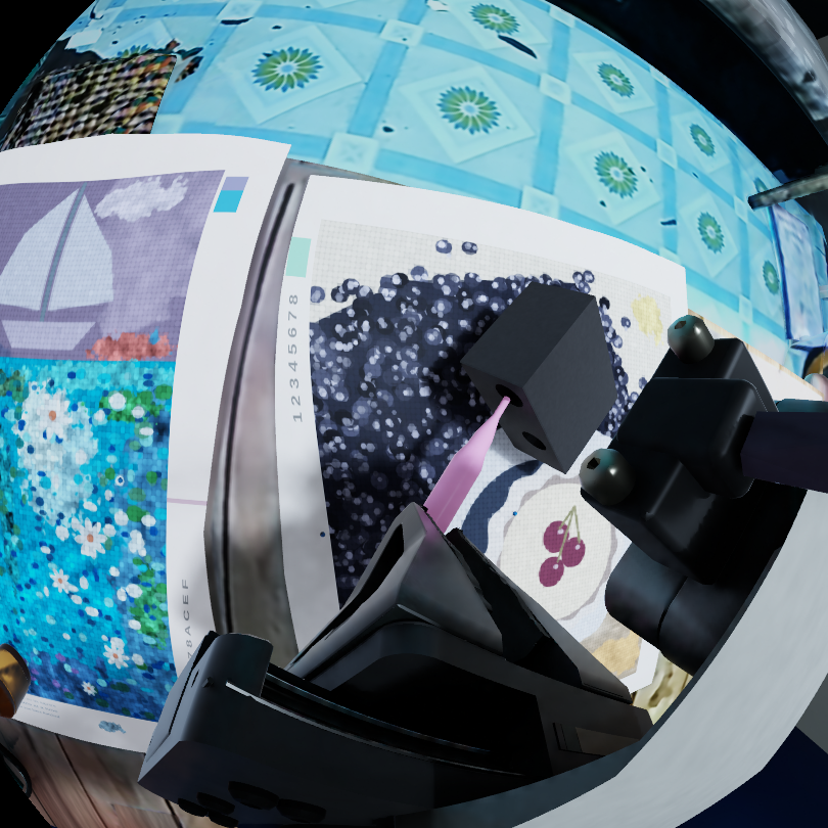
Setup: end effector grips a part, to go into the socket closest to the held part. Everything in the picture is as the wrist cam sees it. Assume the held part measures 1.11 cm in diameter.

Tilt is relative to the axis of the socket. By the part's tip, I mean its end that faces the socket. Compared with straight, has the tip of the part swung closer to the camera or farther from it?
farther
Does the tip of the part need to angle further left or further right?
Further right
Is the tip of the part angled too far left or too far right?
Too far left
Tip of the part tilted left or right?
Left
